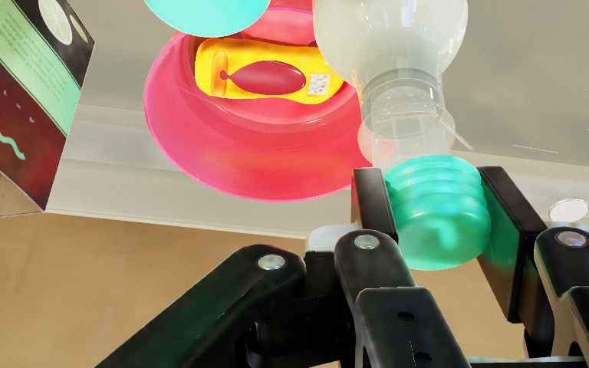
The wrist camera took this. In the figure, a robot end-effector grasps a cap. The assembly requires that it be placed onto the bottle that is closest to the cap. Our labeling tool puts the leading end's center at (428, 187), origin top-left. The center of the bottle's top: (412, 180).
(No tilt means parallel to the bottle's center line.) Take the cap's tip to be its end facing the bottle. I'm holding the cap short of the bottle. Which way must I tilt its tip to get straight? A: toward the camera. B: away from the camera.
B

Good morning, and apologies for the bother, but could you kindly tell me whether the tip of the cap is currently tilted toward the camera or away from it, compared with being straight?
Toward

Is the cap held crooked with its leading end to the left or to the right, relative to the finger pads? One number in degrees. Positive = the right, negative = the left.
-1

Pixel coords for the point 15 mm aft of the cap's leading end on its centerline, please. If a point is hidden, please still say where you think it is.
(436, 237)

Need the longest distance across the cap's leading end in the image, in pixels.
107 px

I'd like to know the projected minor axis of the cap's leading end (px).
65 px

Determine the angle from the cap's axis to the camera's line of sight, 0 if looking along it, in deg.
52°

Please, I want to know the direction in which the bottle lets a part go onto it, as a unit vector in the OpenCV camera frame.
[0.01, -0.75, 0.66]

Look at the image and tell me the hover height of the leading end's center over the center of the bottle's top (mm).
2.3 mm

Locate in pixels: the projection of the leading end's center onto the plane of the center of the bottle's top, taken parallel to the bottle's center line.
(426, 180)

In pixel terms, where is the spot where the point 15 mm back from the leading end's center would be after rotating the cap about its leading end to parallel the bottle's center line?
(436, 235)

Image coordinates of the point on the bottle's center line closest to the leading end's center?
(413, 187)
